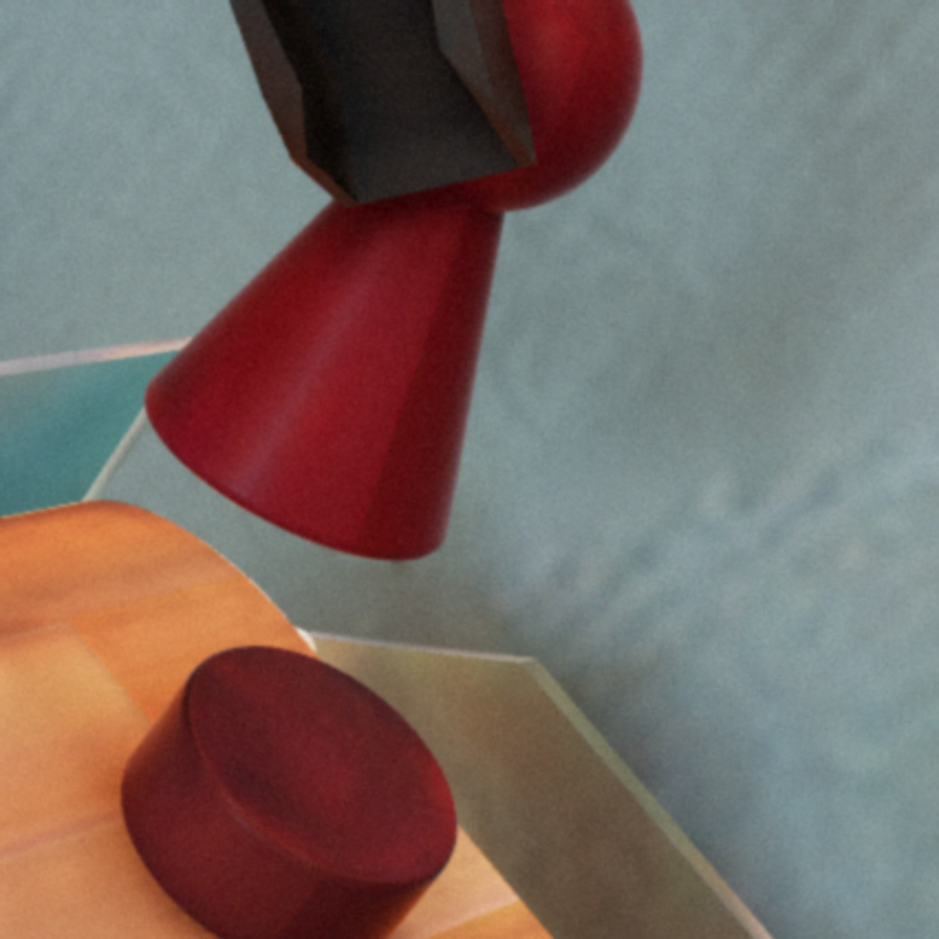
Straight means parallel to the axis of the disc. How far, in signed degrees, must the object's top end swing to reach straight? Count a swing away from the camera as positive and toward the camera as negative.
-10.0°
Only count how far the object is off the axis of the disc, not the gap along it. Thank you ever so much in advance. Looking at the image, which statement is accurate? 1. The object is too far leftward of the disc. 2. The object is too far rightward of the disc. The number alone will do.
1
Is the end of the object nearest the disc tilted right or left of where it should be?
right
